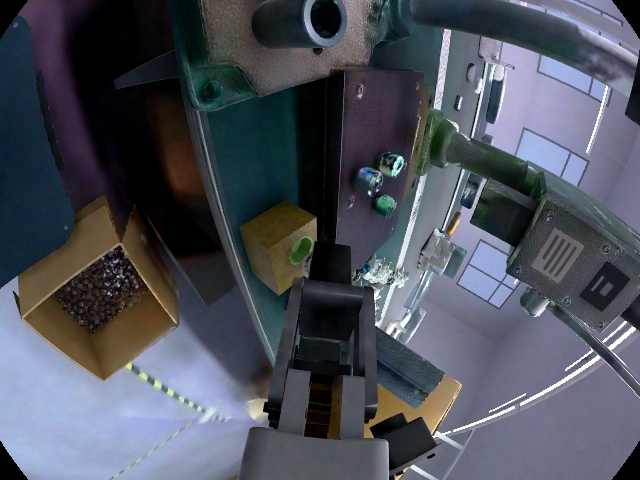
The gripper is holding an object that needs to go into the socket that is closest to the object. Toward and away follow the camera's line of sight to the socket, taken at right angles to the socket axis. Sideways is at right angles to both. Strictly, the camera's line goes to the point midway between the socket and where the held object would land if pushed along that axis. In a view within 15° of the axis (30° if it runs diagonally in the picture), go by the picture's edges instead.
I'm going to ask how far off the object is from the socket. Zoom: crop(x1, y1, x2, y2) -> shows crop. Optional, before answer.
crop(250, 180, 350, 280)
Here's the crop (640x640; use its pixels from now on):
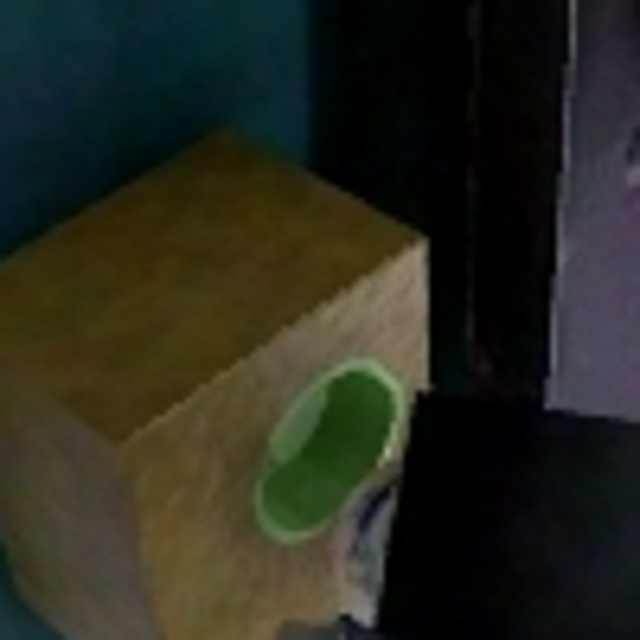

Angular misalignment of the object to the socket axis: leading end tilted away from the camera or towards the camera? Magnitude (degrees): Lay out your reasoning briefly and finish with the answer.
If it were straight, the object would be seen about 60° from end-on
It's seen about 64° from end-on
Its back end leans 64 - 60 = 4° away from the camera, so its leading end points towards the camera
So: Towards, 4°

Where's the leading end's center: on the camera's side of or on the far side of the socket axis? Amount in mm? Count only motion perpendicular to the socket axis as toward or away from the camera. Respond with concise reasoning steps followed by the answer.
Leading end at (362, 513), socket at (330, 451)
Gap along the axis ≈ 10.2 mm
Pushed straight in, it lands at (295, 468)
Its miss has a component of 19.3 px towards the camera
Scale that way ≈ 4.86 px/mm
Offset = 19.3 / 4.86 = 4.0 mm
So: Camera's side, 4.0 mm

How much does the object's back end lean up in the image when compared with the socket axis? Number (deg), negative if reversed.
+2

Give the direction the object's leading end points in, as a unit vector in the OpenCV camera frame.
[-0.78, -0.45, 0.44]

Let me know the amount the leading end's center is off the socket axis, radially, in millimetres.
5.4 mm
